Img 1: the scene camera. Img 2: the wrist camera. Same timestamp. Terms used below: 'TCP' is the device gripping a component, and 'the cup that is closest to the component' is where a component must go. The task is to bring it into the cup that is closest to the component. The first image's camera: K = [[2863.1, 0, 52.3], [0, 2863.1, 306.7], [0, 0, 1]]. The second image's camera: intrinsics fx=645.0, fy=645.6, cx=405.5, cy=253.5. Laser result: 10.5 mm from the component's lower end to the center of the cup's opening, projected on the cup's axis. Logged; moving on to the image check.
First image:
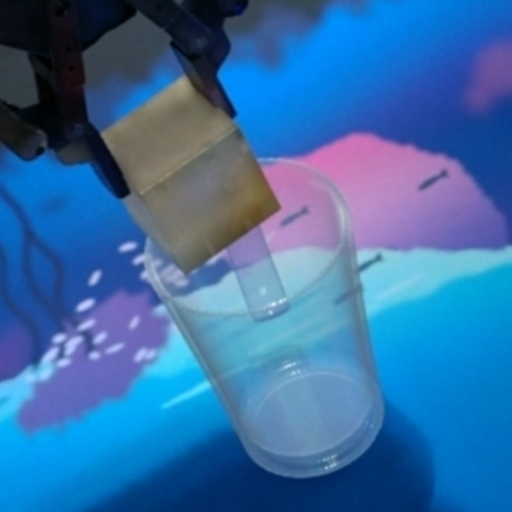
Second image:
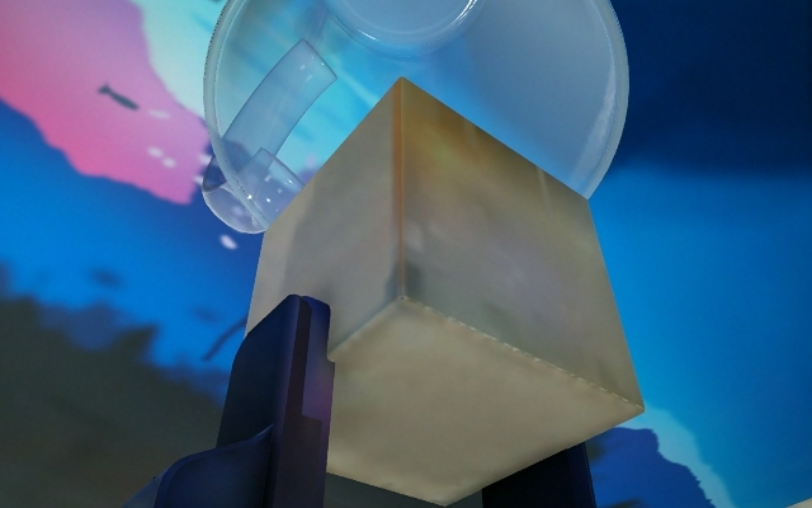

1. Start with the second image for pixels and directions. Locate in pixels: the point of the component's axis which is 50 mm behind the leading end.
[430, 427]

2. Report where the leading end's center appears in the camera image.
[422, 215]

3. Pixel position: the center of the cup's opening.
[417, 130]

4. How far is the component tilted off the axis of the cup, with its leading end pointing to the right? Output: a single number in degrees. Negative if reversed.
+1.3

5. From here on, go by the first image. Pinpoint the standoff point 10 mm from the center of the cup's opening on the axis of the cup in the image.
[239, 218]

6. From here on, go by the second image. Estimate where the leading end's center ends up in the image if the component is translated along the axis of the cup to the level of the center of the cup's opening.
[420, 188]

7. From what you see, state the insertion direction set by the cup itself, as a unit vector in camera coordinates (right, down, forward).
[-0.02, -0.64, 0.77]

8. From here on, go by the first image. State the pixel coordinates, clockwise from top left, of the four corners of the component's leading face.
[133, 222], [227, 156], [282, 209], [186, 277]

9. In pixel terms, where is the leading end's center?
[207, 215]

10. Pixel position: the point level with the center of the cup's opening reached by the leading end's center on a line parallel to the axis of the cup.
[213, 232]

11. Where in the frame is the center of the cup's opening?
[245, 234]

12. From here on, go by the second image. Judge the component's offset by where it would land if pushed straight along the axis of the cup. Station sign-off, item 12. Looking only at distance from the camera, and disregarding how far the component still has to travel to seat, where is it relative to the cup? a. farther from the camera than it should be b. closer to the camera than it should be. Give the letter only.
a

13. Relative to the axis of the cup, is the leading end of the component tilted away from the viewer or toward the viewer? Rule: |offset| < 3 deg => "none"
Toward

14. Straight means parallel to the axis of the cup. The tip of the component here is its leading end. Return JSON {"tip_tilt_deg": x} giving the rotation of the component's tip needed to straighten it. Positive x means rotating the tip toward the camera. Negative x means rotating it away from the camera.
{"tip_tilt_deg": -8.2}

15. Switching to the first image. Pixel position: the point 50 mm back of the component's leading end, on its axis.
[162, 133]

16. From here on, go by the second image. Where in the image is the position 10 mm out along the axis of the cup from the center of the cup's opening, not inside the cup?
[418, 154]

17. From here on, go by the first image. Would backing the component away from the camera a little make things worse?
Yes

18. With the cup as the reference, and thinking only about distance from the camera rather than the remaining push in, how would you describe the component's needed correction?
Closer to the camera
